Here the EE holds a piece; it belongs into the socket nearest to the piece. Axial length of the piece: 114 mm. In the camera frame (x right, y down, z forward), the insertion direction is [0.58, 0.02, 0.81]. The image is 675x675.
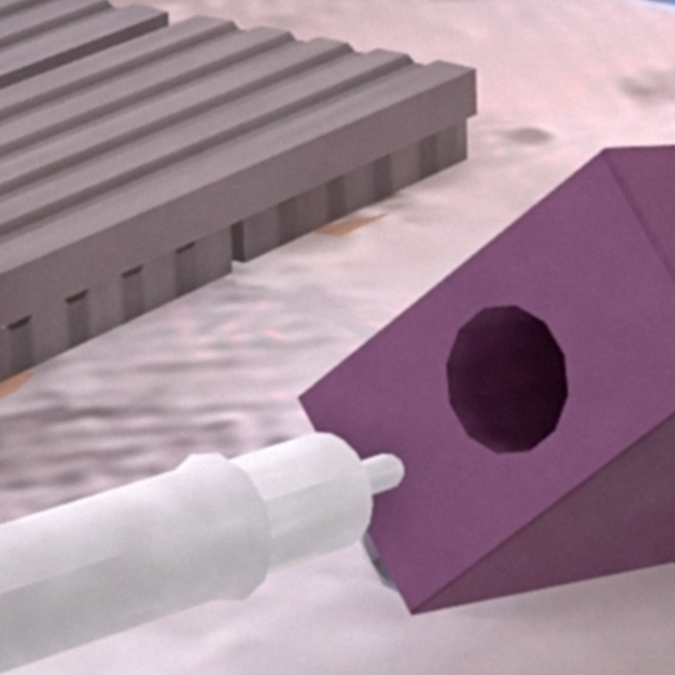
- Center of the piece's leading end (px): (398, 467)
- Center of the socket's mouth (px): (506, 379)
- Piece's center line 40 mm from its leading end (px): (39, 585)
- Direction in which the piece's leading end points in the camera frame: [0.65, -0.12, 0.75]
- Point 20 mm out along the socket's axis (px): (363, 397)
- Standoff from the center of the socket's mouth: 14 mm
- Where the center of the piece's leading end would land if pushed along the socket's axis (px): (499, 452)
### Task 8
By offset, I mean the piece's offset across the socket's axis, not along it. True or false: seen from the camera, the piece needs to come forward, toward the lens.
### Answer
True
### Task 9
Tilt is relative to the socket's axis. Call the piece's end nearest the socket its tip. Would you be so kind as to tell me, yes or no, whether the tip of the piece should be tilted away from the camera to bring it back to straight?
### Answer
Yes
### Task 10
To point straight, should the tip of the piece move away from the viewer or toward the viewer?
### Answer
away
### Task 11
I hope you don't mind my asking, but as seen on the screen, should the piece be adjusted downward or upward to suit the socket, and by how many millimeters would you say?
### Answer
Upward, 6 mm
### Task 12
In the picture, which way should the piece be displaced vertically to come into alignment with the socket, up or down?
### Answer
Up
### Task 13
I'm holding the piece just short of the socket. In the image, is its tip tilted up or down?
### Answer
Up
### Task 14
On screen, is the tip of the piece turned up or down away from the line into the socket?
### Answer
up
